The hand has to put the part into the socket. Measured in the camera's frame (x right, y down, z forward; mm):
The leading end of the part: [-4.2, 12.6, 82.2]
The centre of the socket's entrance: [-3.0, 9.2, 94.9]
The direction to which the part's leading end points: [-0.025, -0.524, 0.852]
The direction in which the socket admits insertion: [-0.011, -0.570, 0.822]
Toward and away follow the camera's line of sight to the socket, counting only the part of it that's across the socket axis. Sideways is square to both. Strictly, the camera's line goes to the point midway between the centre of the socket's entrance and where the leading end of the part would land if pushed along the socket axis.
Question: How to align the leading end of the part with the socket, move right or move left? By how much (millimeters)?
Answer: 2 mm right
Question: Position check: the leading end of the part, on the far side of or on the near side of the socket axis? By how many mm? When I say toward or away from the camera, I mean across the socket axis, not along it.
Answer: 4 mm to the near side
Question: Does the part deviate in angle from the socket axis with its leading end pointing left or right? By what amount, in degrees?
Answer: 1° left
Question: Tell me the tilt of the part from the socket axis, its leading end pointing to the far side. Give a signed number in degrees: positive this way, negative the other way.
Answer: 3
